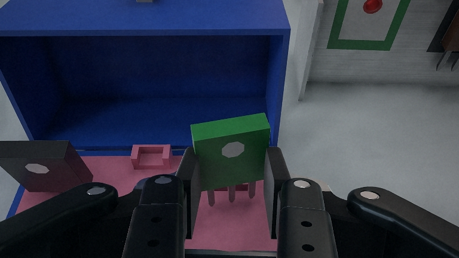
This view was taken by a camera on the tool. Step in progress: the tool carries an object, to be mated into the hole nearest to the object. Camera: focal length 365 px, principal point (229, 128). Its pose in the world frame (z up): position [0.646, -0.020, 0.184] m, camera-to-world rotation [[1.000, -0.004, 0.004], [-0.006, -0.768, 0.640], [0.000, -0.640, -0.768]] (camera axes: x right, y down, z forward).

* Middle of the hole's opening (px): (231, 187)
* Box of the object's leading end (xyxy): [209, 195, 253, 207]
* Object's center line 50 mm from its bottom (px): (230, 133)
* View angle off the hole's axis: 31°
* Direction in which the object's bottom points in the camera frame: [0.01, 0.69, 0.73]
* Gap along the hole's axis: 3 mm
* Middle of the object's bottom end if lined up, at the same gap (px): (231, 184)
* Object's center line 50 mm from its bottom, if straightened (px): (232, 139)
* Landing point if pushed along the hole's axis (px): (231, 204)

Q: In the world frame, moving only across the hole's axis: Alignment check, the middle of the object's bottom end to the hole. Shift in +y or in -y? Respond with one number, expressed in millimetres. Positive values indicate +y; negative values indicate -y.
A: 10

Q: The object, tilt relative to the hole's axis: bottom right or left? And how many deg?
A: Right, 1°

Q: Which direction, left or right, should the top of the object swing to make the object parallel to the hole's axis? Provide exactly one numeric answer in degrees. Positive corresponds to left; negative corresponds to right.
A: -1

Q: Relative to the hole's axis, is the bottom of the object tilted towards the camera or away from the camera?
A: Towards

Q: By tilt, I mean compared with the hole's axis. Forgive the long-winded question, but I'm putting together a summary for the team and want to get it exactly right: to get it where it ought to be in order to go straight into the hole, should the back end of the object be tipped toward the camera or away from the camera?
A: Toward

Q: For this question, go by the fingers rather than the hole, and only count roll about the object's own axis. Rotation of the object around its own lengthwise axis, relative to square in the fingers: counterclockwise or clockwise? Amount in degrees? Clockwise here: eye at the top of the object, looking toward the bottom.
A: Counterclockwise, 14°

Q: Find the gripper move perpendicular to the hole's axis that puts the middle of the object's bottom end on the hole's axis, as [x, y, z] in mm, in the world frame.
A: [-0.1, 9.5, 0.0]

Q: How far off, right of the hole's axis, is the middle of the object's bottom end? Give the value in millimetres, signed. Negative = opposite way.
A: 0

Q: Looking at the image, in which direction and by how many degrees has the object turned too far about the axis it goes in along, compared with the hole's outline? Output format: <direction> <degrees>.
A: counterclockwise 12

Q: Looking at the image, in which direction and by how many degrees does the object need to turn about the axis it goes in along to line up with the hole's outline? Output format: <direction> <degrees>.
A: clockwise 12

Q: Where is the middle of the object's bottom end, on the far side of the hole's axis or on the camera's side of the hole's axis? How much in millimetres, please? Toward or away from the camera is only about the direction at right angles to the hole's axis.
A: Camera's side, 10 mm

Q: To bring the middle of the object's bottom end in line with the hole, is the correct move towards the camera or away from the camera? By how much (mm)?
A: Away, 10 mm

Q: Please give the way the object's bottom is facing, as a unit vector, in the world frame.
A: [0.01, -0.06, -1.00]
